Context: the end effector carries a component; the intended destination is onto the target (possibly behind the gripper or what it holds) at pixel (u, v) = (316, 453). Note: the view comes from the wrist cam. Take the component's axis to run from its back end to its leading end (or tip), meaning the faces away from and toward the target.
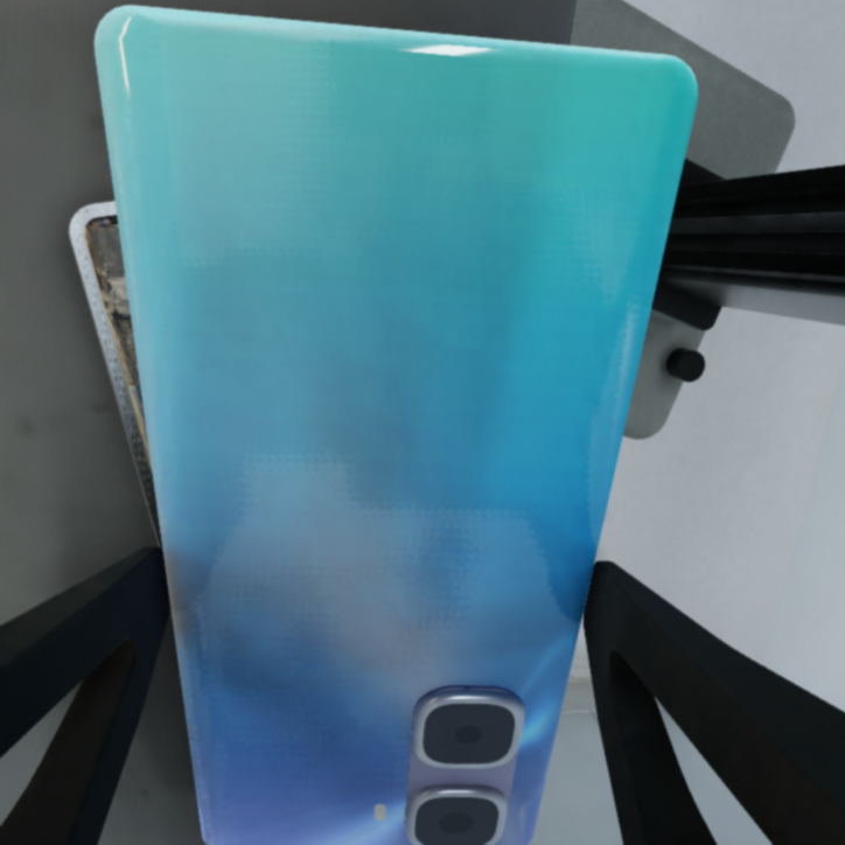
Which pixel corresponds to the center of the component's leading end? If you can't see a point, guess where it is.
[383, 567]
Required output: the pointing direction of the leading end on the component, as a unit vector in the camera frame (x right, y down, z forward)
[-0.04, -0.44, 0.90]
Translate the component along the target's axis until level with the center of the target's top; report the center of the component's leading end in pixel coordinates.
[361, 501]
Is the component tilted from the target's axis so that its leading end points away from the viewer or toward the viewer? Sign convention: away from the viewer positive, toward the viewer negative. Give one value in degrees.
-10.5
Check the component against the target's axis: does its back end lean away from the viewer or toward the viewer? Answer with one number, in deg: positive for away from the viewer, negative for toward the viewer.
+10.5
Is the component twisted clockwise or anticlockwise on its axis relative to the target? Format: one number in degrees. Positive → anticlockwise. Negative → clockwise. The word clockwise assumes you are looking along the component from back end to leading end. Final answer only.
-11.0
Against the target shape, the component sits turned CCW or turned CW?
CW
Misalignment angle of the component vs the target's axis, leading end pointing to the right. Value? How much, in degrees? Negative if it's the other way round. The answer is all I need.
+13.7
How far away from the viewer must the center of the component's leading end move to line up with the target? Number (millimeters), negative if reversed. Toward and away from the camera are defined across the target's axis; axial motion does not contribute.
-13.1
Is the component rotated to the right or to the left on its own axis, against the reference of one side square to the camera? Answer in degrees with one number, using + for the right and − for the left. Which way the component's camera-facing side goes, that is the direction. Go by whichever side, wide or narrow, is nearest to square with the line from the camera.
-1.0
